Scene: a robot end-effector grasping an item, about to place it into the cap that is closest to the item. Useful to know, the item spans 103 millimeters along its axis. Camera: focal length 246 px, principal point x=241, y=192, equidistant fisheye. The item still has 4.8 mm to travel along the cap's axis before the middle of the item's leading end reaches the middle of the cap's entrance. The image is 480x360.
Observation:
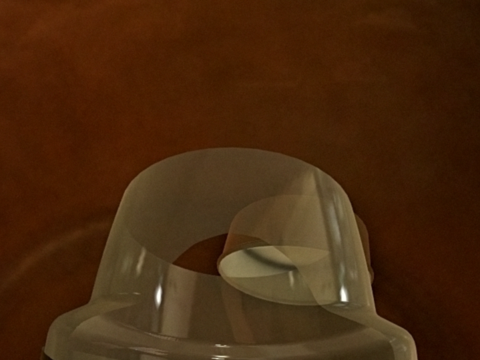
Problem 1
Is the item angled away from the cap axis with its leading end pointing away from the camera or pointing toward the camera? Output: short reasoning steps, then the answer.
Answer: Leading end at x=235, y=237
10 mm back along its center line: x=233, y=300
If it were straight, that would be at x=219, y=298
The difference has a component of 0.6 px away from the camera
At about 2.13 px/mm, that's 0.6 / 2.13 = 0.3 mm
Its rear end leans asin(0.3 / 10) = 2° that way, so its leading end points toward the camera
Final answer: Toward
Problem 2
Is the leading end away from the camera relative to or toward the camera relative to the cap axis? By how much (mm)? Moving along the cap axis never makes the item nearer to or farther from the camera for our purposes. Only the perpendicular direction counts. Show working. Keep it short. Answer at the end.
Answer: Leading end at x=235, y=237, cap at x=293, y=282
Gap along the axis ≈ 4.8 mm
Pushed straight in, it lands at x=242, y=213
Its miss has a component of 58.1 px toward the camera
Scale that way ≈ 2.14 px/mm
Offset = 58.1 / 2.14 = 27.1 mm
Final answer: Toward, 27.1 mm
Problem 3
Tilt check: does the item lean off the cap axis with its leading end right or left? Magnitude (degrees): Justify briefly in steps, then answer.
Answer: Leading end at x=235, y=237
10 mm back along its center line: x=233, y=300
If it were straight, that would be at x=219, y=298
The difference has a component of 13.6 px right
At about 7.26 px/mm, that's 13.6 / 7.26 = 1.9 mm
Its rear end leans asin(1.9 / 10) = 11° that way, so its leading end points left
Final answer: Left, 11°
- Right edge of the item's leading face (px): x=346, y=234
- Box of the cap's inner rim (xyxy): [220, 244, 371, 304]
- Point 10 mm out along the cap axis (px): x=288, y=319
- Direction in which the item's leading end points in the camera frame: [0.02, -0.77, 0.64]
